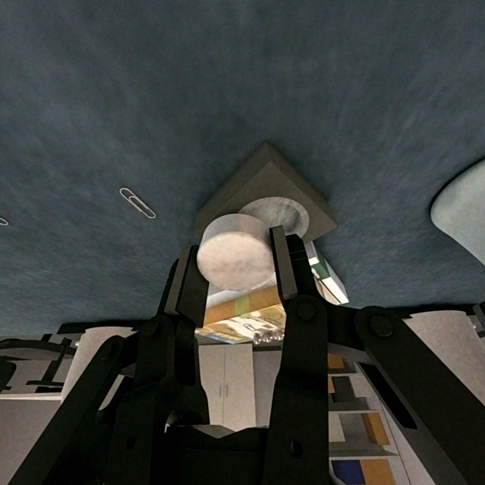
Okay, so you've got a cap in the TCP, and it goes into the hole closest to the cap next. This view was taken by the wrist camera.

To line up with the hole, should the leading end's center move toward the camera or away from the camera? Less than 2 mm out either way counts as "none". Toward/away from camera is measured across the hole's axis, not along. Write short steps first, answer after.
Leading end at (238, 245), hole at (269, 228)
Gap along the axis ≈ 17.1 mm
Pushed straight in, it lands at (238, 224)
Its miss has a component of 7.1 px toward the camera
Scale that way ≈ 1.11 px/mm
Offset = 7.1 / 1.11 = 6.4 mm
Final answer: Away

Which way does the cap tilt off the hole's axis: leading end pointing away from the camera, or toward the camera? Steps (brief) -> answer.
Leading end at (238, 245)
10 mm back along its center line: (237, 256)
If it were straight, that would be at (238, 259)
The difference has a component of 2.6 px toward the camera
At about 1.12 px/mm, that's 2.6 / 1.12 = 2.3 mm
Its back end leans asin(2.3 / 10) = 13° that way, so its leading end points away from the camera
Final answer: Away

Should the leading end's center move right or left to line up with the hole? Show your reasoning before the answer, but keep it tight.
Leading end at (238, 245), hole at (269, 228)
Gap along the axis ≈ 17.1 mm
Pushed straight in, it lands at (238, 224)
Its miss has a component of 31.1 px left
Scale that way ≈ 1.58 px/mm
Offset = 31.1 / 1.58 = 19.7 mm
Final answer: Right
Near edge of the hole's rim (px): (269, 202)
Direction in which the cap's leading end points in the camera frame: [0.05, -0.60, 0.80]
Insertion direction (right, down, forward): [-0.02, -0.76, 0.65]
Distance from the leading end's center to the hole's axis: 20.7 mm
